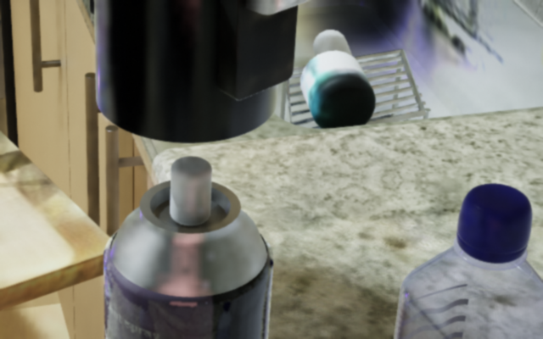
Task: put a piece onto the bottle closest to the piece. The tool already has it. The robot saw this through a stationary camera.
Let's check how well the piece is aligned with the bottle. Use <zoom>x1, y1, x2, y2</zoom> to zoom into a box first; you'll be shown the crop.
<zoom>50, 0, 320, 270</zoom>
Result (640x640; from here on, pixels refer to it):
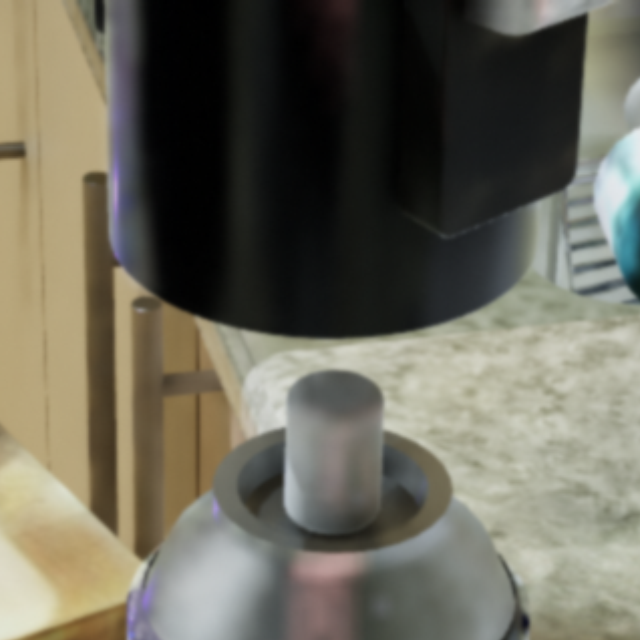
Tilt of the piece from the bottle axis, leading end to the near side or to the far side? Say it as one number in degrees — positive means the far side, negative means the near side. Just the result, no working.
+1
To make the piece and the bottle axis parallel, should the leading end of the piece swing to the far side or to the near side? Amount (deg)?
1° to the near side
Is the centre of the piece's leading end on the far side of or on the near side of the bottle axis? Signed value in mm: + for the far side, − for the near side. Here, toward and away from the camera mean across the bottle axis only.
+4.8
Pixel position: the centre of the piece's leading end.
x=324, y=230
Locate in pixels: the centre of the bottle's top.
x=335, y=390
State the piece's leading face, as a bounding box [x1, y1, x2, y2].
[110, 133, 538, 339]
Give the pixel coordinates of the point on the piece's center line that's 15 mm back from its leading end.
x=327, y=119
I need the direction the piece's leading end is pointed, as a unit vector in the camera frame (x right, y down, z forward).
[-0.05, 0.85, 0.53]
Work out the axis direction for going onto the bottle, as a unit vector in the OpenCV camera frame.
[-0.06, 0.85, 0.52]
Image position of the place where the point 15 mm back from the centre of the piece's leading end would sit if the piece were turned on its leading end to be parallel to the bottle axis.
x=327, y=118
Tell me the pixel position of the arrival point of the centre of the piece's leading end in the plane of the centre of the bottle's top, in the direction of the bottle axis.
x=321, y=369
